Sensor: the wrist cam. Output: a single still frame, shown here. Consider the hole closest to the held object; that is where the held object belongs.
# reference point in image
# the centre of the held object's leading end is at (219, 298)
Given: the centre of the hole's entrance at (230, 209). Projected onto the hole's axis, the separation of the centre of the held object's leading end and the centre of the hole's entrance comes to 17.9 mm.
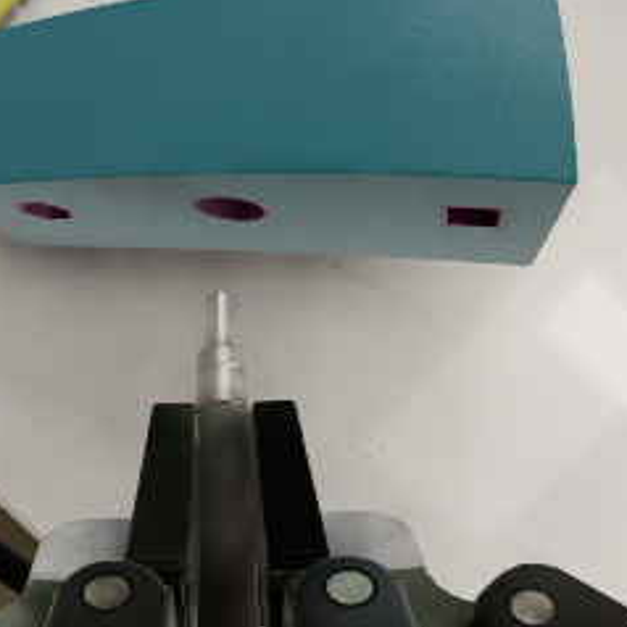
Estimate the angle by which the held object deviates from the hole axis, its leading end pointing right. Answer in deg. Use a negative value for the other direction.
-8
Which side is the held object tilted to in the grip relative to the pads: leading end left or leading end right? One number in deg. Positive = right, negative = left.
-1
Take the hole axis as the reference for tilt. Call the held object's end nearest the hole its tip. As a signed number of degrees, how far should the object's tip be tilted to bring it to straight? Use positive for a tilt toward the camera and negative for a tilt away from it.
+18°
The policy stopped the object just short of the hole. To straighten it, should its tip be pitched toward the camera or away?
Its tip should be pitched toward the camera.
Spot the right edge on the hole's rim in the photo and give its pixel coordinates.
(265, 214)
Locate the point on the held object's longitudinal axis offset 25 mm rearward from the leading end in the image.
(223, 425)
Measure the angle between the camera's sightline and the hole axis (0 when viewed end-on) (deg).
72
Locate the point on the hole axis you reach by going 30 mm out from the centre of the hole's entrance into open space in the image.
(210, 361)
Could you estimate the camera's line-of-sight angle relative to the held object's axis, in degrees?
63
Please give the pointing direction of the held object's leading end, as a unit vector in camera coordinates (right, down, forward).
[-0.03, -0.90, 0.43]
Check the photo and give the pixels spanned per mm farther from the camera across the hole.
1.5
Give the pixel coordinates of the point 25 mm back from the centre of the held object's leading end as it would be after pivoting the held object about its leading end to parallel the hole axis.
(202, 428)
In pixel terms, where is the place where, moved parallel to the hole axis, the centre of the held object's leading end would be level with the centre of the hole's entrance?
(231, 209)
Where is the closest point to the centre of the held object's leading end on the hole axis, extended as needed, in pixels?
(219, 298)
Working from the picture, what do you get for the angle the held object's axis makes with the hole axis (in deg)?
20
